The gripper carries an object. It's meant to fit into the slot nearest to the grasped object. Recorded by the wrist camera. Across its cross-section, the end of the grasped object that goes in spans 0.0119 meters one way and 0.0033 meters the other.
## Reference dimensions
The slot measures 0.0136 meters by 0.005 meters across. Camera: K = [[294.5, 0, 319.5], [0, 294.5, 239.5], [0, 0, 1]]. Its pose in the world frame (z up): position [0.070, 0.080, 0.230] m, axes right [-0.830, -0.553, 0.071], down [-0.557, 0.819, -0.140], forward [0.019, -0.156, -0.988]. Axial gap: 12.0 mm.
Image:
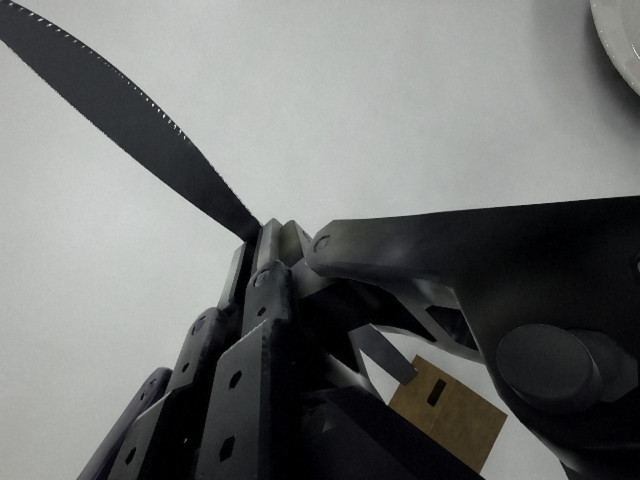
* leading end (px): [410, 378]
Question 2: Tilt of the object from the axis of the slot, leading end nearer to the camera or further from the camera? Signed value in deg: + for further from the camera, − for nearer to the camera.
-2
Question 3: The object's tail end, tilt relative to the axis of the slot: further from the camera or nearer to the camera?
further
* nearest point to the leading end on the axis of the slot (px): [422, 383]
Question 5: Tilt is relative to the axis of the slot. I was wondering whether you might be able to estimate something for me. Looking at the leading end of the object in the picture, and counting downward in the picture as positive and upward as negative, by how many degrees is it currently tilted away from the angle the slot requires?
+7°
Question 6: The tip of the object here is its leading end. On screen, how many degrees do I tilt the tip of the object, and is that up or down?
7°, up
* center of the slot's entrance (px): [436, 392]
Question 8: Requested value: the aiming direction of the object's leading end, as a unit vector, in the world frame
[-0.91, 0.13, -0.40]
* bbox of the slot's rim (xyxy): [426, 377, 446, 407]
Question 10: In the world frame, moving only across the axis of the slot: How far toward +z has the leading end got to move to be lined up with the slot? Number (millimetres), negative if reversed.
6.8
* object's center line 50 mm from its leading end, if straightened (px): [344, 336]
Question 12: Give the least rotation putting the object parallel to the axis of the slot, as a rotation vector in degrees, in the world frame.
[-3, -2, 7]
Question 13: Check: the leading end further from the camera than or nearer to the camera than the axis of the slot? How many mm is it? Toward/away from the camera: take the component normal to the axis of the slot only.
further, 7.6 mm
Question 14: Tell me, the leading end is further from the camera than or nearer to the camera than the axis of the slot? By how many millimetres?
further, 7.6 mm
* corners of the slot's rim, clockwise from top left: [439, 377], [446, 383], [433, 407], [426, 401]
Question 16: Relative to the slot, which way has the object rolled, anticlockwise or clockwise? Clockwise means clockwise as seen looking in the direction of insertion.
clockwise
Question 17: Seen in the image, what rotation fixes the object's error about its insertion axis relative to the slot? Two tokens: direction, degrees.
anticlockwise 14
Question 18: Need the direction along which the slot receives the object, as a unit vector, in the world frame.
[-0.90, 0.00, -0.44]
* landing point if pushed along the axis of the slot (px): [424, 386]
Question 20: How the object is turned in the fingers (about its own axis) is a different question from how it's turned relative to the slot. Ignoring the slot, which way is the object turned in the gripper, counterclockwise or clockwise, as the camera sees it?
It's turned counterclockwise in the gripper.
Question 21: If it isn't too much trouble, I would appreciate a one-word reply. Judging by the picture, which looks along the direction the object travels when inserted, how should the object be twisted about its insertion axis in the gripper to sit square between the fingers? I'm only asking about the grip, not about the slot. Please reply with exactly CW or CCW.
CW
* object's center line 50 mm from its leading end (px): [350, 322]
